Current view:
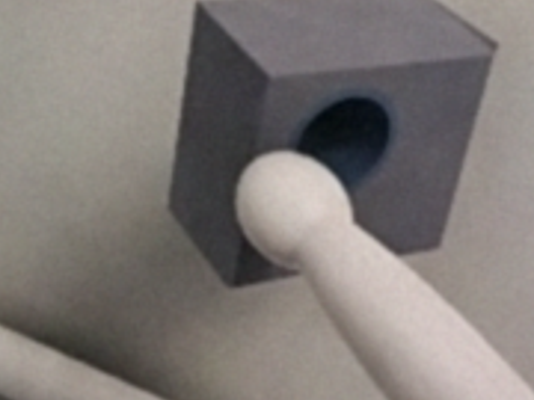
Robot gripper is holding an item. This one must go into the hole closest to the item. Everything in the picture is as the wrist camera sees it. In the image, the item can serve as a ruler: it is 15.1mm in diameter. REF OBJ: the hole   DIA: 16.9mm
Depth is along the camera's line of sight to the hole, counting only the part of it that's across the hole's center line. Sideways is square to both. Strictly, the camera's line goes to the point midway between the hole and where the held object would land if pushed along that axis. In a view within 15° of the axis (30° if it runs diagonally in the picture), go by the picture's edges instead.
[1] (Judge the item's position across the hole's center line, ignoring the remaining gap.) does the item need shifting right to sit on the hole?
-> yes

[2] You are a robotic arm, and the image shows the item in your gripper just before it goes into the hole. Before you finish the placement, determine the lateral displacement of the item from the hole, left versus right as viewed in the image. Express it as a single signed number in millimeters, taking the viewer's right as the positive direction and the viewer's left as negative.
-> -11.9 mm

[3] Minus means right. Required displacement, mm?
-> -11.9 mm

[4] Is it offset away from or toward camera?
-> Toward

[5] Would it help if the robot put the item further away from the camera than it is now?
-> Yes

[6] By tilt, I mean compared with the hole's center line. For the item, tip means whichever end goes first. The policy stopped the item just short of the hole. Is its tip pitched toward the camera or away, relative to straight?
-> Its tip is pitched toward the camera.

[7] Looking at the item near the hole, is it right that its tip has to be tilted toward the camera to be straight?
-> No

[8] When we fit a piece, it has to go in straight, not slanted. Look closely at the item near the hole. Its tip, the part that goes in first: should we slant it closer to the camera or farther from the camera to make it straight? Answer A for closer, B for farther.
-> B
